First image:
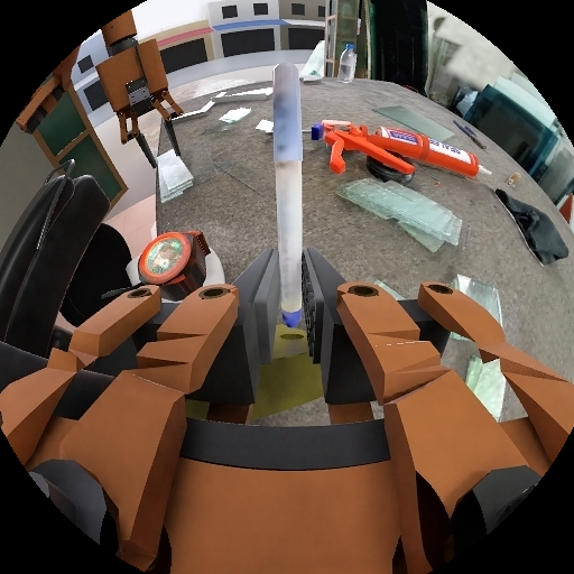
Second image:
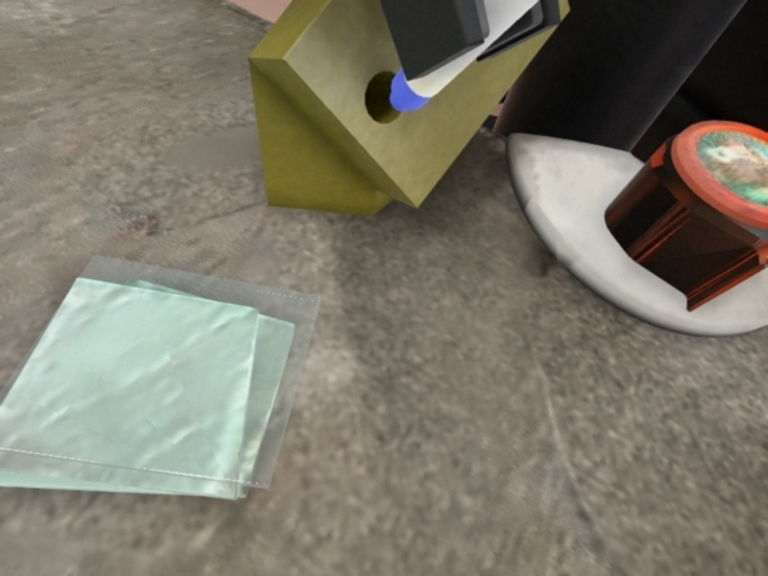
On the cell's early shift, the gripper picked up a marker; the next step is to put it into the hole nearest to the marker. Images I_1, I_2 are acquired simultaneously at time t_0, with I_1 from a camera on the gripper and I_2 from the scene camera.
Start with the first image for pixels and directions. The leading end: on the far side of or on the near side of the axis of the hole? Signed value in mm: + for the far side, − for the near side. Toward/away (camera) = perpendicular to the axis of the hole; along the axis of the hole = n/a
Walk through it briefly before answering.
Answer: The first image: leading end at (291, 324), hole at (291, 336)
The second image: leading end at (400, 100), hole at (385, 98)
Let g be the gap along the axis, d the offset away from the first image's camera, and s the offset to the right in the first image
s ≈ 0.0 mm
In the first image it looks 7.2 mm out along the axis: 0.97 g + 0.25 d = 7.2
In the second image it looks -0.1 mm across the axis (down is positive): 0.94 d + 0.33 s = -0.1
Solving: g = 7.5 mm, d = -0.1 mm
Final answer: -0.1
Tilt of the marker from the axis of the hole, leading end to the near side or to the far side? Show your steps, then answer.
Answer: If it were straight, the marker would be seen about 79° from end-on
It's seen about 49° from end-on
Its back end leans 79 - 49 = 30° to the near side, so its leading end points to the far side
Final answer: Far side
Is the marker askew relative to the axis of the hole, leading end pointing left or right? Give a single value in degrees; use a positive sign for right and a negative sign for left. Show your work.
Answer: Leading end at (291, 324)
50 mm back along its center line: (290, 242)
If it were straight, that would be at (291, 238)
The difference has a component of 0.8 px left
At about 1.91 px/mm, that's 0.8 / 1.91 = 0.4 mm
Its back end leans asin(0.4 / 50) = 0° that way
Final answer: 0
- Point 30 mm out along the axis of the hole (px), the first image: (291, 285)
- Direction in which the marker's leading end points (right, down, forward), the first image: [0.03, 0.85, 0.53]
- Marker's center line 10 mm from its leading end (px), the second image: (416, 82)
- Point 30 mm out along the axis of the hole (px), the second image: (453, 108)
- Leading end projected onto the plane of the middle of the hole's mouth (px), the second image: (385, 97)
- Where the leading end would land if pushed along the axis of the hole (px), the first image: (291, 336)
